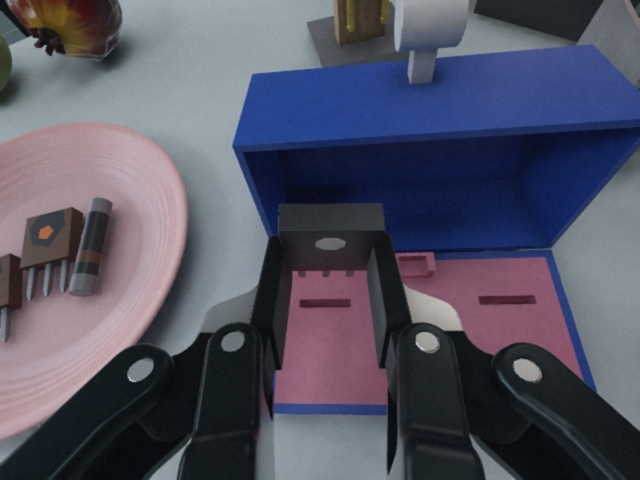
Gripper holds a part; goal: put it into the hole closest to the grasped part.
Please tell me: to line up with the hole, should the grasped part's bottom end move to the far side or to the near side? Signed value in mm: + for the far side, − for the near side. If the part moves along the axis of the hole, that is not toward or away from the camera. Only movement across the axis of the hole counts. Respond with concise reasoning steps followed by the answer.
Leading end at [325, 276], hole at [324, 303]
Gap along the axis ≈ 20.5 mm
Pushed straight in, it lands at [329, 289]
Its miss has a component of 11.5 px to the far side
Scale that way ≈ 2.0 px/mm
Offset = 11.5 / 2.0 = 5.8 mm
=> -5.8
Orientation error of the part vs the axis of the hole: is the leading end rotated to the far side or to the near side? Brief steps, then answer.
Leading end at [325, 276]
50 mm back along its center line: [330, 223]
If it were straight, that would be at [310, 221]
The difference has a component of 6.9 px to the near side
At about 2.98 px/mm, that's 6.9 / 2.98 = 2.3 mm
Its back end leans asin(2.3 / 50) = 3° that way, so its leading end points to the far side
=> Far side
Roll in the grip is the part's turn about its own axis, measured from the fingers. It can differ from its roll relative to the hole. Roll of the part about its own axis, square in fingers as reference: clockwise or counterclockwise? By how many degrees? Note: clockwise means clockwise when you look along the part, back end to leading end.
1 deg counterclockwise
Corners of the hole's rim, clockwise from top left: [299, 299], [350, 298], [350, 307], [299, 307]
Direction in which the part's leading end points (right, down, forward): [-0.02, 0.41, 0.91]
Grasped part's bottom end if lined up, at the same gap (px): [320, 291]
